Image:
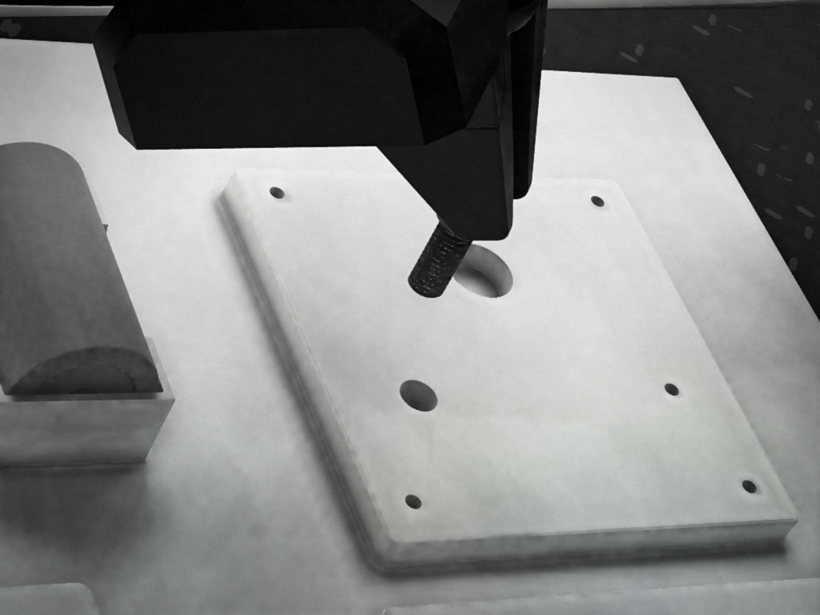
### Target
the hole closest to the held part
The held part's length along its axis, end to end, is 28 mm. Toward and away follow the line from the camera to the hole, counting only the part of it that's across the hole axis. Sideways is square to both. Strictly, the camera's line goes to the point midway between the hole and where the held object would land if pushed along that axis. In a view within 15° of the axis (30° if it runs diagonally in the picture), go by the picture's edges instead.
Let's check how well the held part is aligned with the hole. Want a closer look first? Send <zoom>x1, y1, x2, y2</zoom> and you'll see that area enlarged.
<zoom>240, 200, 500, 460</zoom>
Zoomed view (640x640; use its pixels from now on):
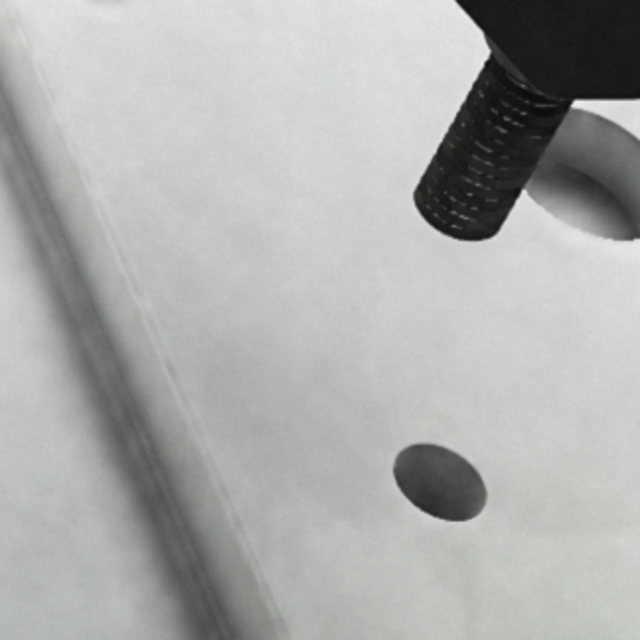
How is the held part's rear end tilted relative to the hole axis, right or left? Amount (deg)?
1 deg left
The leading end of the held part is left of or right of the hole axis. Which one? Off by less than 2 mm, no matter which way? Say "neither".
left
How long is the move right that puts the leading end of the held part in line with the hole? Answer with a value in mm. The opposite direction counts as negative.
11
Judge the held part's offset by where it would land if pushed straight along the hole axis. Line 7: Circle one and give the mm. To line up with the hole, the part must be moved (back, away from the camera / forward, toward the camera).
Back, away from the camera, 4 mm
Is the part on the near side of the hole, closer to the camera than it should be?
Yes
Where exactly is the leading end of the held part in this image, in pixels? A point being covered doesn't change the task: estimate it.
(456, 210)
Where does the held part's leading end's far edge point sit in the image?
(472, 184)
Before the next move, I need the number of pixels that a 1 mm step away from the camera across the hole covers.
7.4
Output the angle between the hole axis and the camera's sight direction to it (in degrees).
49
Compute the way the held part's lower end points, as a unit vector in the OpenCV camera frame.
[-0.38, 0.67, 0.64]
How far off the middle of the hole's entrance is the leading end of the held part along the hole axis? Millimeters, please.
31 mm
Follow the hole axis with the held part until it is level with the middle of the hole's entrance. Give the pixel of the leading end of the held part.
(319, 446)
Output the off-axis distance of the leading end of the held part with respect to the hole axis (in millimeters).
12
